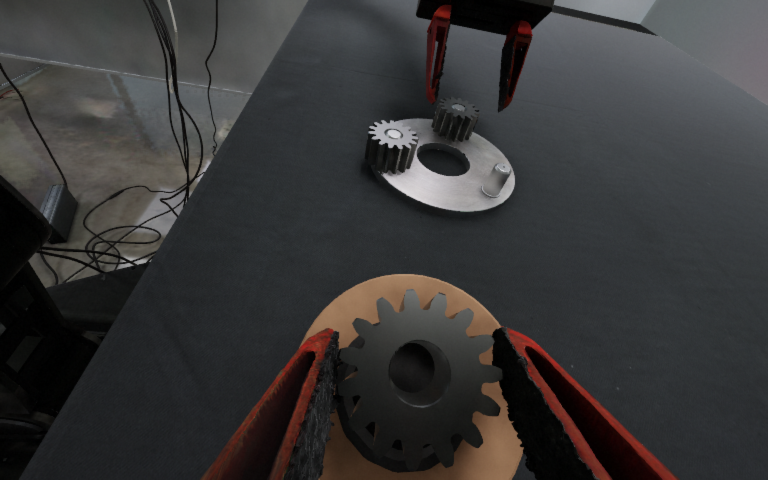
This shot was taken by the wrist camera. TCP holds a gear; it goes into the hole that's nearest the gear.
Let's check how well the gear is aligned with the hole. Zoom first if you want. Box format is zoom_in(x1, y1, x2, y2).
zoom_in(280, 160, 600, 480)
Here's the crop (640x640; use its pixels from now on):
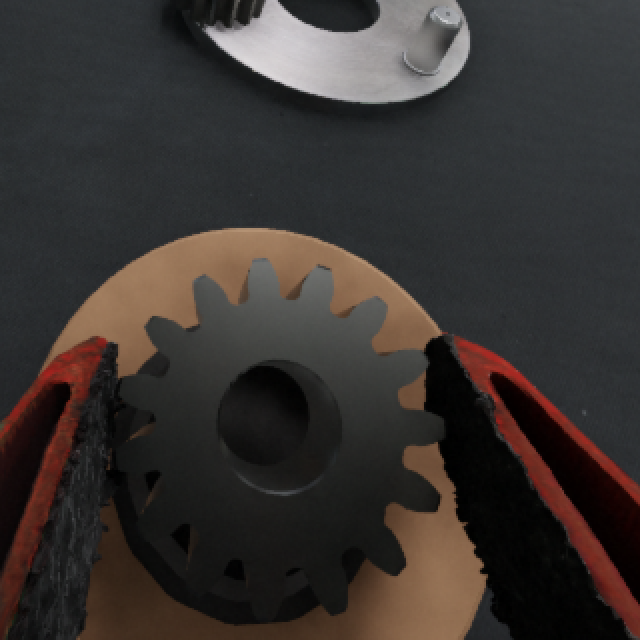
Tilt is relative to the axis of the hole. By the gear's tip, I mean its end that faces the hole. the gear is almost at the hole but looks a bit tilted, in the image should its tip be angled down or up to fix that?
its tip should be angled down.
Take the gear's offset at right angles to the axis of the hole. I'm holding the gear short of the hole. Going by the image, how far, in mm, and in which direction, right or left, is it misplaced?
3.6 mm, right
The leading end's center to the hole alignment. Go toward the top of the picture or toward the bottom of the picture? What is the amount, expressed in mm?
6.8 mm down
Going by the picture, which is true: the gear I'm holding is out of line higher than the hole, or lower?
higher
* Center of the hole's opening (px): (245, 456)
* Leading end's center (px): (262, 413)
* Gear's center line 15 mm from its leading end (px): (271, 420)
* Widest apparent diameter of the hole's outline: 270 px
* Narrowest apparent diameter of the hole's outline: 242 px
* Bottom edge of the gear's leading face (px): (266, 563)
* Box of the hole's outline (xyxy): [127, 331, 369, 600]
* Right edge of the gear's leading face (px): (392, 412)
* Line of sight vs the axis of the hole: 4°
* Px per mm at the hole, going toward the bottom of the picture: 6.2
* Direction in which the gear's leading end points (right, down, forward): [0.00, 0.32, 0.95]
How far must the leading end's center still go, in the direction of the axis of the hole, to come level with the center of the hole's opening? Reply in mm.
Can't tell exactly when looking along the axis: about 2 to 16 mm. A look from the side would help.
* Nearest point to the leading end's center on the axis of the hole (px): (241, 459)
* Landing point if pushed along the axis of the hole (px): (265, 415)
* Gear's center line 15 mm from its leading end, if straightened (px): (258, 412)
